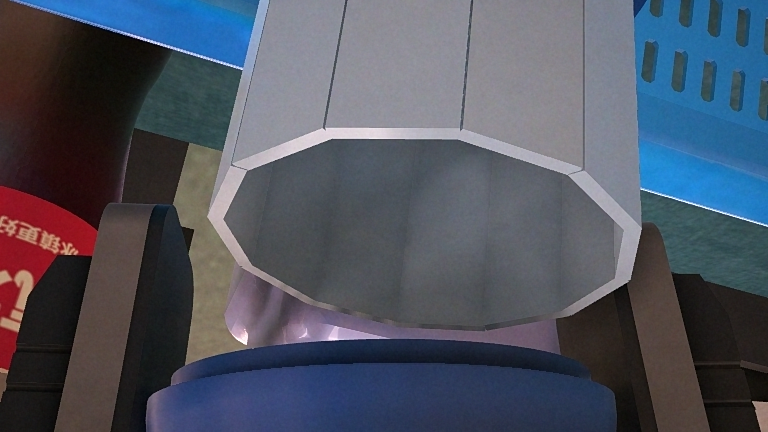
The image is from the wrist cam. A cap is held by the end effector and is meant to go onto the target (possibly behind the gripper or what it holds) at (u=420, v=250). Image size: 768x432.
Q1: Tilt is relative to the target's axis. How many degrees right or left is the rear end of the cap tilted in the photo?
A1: 7.3° right.
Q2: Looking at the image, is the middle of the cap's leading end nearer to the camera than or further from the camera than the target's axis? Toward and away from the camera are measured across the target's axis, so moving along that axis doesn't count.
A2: Further
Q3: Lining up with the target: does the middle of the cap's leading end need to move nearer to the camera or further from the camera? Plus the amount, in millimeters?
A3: 14.0 mm nearer
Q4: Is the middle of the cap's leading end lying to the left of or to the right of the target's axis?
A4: Left
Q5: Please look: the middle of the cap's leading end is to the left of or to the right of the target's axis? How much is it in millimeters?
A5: 2.3 mm left
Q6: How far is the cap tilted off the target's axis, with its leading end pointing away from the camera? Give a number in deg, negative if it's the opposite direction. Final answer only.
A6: -7.9
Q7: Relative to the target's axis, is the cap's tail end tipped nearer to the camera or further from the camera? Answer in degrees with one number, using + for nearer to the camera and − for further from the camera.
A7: -7.9
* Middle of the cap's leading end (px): (381, 385)
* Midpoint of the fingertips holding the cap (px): (382, 281)
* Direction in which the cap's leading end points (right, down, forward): [-0.01, -0.93, 0.36]
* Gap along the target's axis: 8.5 mm
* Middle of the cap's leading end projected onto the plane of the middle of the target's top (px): (390, 307)
